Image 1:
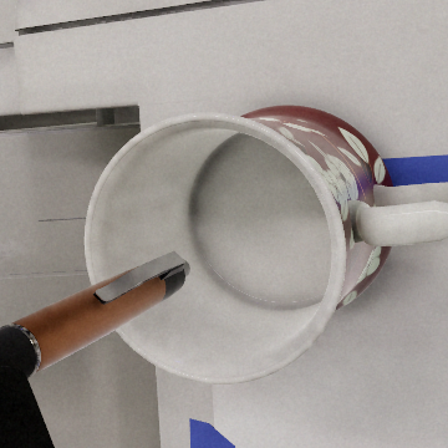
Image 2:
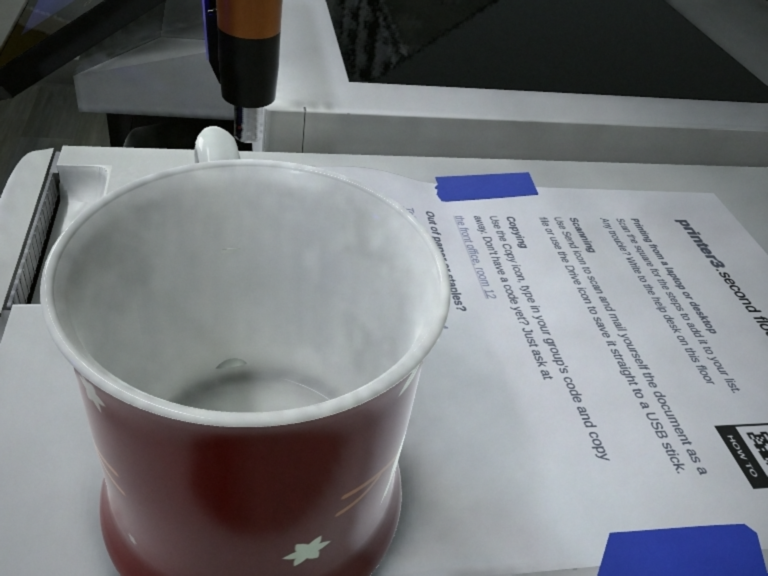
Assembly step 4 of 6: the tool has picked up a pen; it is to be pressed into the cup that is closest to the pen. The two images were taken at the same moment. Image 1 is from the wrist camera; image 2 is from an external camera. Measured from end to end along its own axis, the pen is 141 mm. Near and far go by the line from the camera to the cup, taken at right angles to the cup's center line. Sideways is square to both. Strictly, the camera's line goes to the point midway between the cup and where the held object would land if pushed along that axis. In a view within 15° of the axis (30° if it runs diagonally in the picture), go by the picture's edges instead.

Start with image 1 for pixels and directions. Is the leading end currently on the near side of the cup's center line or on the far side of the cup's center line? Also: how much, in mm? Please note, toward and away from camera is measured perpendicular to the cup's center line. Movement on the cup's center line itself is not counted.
5.4 mm to the near side
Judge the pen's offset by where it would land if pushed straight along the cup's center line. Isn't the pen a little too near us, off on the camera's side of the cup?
Yes
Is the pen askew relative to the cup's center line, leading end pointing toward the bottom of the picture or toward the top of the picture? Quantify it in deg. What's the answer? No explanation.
0.4 degrees down
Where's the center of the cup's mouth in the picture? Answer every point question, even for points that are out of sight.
x=203, y=251
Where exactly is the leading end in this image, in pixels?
x=181, y=267
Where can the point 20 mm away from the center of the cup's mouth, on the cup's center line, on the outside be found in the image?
x=179, y=264
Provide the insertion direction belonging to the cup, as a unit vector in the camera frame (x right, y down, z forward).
[0.52, -0.23, 0.82]
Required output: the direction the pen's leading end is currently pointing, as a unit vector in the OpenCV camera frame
[0.52, -0.23, 0.82]
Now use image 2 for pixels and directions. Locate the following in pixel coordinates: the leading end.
x=248, y=136
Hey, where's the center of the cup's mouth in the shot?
x=253, y=264
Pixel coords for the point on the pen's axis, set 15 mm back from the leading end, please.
x=248, y=69
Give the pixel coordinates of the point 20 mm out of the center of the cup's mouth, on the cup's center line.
x=254, y=193
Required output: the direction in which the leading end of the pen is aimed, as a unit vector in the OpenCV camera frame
[-0.13, 0.74, 0.66]
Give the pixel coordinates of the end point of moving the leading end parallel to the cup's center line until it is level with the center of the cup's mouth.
x=247, y=250
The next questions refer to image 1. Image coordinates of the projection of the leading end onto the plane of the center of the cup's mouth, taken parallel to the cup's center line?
x=218, y=248
